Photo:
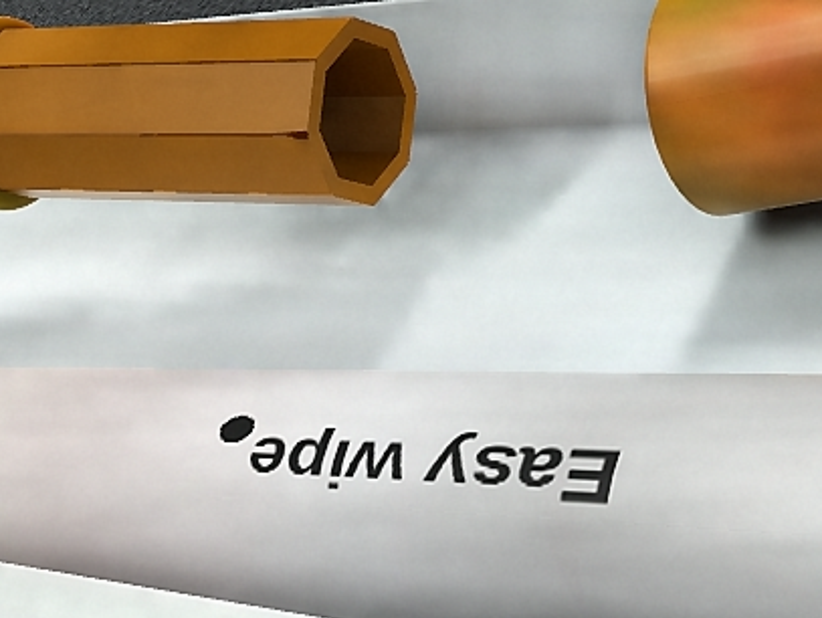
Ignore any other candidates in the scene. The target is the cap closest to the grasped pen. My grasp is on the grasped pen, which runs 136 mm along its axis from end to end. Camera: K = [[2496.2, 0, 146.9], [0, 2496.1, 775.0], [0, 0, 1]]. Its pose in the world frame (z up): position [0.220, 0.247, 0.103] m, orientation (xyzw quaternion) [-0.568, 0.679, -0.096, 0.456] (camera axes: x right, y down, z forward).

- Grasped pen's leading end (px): [363, 112]
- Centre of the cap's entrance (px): [706, 94]
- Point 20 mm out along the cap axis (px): [464, 139]
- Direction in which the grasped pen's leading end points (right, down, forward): [0.75, 0.17, -0.64]
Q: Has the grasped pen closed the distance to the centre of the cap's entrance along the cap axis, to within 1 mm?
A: No
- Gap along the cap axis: 27 mm
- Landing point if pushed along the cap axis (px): [684, 47]
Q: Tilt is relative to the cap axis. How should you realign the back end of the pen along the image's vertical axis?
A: Tilt it down
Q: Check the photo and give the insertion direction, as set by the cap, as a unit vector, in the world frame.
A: [-0.47, -0.88, 0.00]
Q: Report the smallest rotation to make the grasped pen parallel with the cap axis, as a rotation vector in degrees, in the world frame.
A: [-7, 3, 5]
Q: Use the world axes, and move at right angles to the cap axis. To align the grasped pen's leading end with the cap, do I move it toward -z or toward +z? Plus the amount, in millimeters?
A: -z, 4 mm
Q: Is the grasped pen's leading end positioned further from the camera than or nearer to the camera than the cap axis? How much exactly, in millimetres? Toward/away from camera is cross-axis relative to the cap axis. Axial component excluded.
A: Nearer, 2 mm
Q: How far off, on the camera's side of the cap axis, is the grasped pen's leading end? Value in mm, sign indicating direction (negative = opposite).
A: 2
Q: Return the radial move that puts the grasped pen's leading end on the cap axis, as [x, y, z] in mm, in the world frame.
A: [0.0, 0.0, -3.9]
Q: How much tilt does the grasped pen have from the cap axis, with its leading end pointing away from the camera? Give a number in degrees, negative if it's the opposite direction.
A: 0.0
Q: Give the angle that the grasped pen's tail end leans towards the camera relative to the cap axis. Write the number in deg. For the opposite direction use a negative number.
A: 0.0
